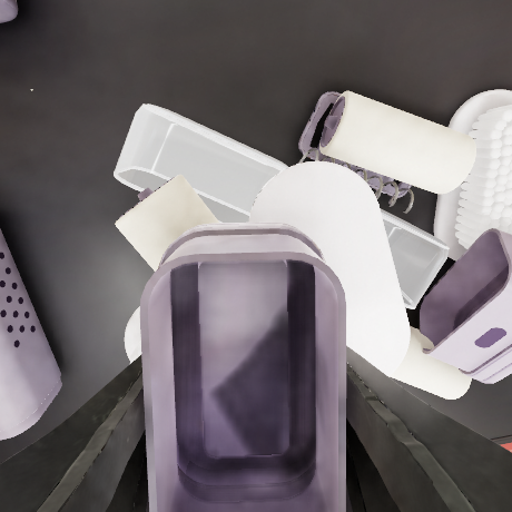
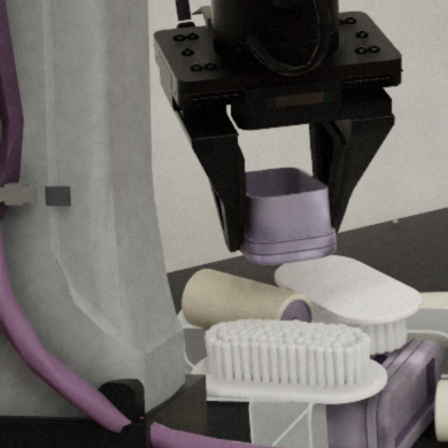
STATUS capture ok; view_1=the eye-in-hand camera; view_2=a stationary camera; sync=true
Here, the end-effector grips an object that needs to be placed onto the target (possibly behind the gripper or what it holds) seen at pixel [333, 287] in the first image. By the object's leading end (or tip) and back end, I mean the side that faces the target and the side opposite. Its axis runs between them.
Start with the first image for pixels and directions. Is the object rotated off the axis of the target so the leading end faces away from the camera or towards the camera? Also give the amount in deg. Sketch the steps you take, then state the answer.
If it were straight, the object would be seen about 36° from end-on
It's seen about 28° from end-on
Its back end leans 36 - 28 = 8° towards the camera, so its leading end points away from the camera
Answer: away, 8°
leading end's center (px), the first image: (244, 349)
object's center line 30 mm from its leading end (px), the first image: (246, 426)
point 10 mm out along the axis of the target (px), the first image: (341, 301)
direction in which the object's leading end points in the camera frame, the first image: [-0.03, -0.08, 1.00]
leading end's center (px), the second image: (281, 246)
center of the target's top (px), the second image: (346, 284)
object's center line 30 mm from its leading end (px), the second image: (275, 185)
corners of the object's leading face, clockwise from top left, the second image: (223, 237), (303, 226), (342, 256), (256, 268)
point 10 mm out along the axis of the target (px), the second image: (345, 265)
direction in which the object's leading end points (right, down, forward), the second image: [0.07, 0.97, 0.24]
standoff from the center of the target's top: 27.0 mm
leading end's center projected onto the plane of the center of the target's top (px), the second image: (284, 298)
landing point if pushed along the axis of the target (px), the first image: (244, 302)
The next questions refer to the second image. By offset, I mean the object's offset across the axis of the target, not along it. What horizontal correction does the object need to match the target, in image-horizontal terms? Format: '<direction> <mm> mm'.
right 30.7 mm
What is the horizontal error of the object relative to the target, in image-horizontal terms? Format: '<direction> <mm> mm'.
left 30.7 mm
